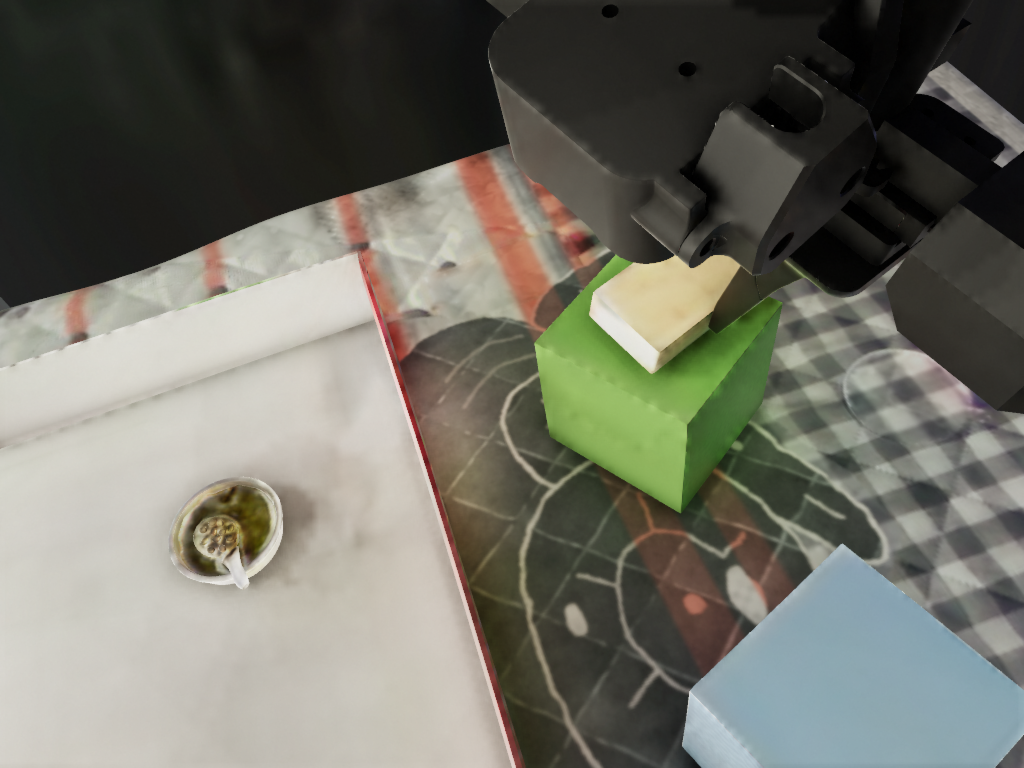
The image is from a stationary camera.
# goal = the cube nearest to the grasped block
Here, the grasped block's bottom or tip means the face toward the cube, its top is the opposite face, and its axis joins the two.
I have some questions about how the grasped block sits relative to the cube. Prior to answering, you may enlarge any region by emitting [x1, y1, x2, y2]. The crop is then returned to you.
[420, 80, 960, 620]
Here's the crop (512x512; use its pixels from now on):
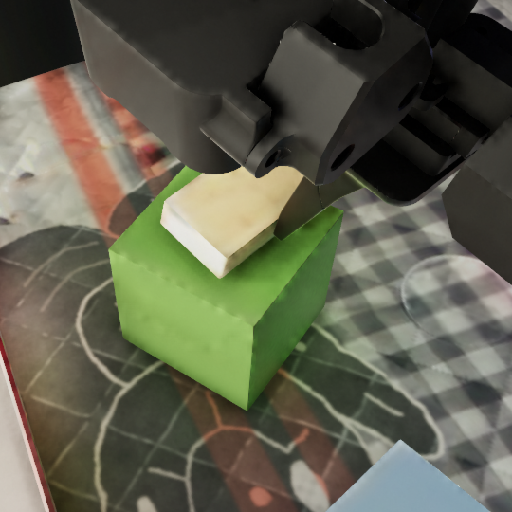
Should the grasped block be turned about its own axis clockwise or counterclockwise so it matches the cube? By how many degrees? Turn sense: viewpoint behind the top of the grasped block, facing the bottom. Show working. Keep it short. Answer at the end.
Across its bottom, its midline runs from [220, 178] to [281, 232]
Matched to the cube, that would run from [215, 182] to [286, 227]
So it's rolled about 11° clockwise
Final answer: counterclockwise, 11 deg
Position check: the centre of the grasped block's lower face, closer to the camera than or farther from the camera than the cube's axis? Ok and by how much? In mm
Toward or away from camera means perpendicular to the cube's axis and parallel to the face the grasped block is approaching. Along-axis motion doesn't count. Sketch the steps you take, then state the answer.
Bottom at [250, 204], cube at [225, 229]
Gap along the axis ≈ 5.9 mm
Pushed straight on, it lands at [249, 215]
Its miss has a component of 14.1 px farther from the camera
Scale that way ≈ 2.14 px/mm
Offset = 14.1 / 2.14 = 6.6 mm
Final answer: farther, 6.6 mm
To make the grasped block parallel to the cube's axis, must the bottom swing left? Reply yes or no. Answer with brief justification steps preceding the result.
Bottom at [250, 204]
10 mm back along its center line: [256, 187]
If it were straight, that would be at [251, 185]
The difference has a component of 5.0 px right
At about 2.98 px/mm, that's 5.0 / 2.98 = 1.7 mm
Its top leans asin(1.7 / 10) = 10° that way, so its bottom points left
Final answer: no
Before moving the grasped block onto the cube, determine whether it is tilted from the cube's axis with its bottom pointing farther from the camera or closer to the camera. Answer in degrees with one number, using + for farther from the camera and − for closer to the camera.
+6
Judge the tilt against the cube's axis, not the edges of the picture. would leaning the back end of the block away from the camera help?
yes
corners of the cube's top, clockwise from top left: [201, 146], [345, 210], [253, 328], [107, 248]
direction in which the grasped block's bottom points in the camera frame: [-0.03, 0.49, 0.87]
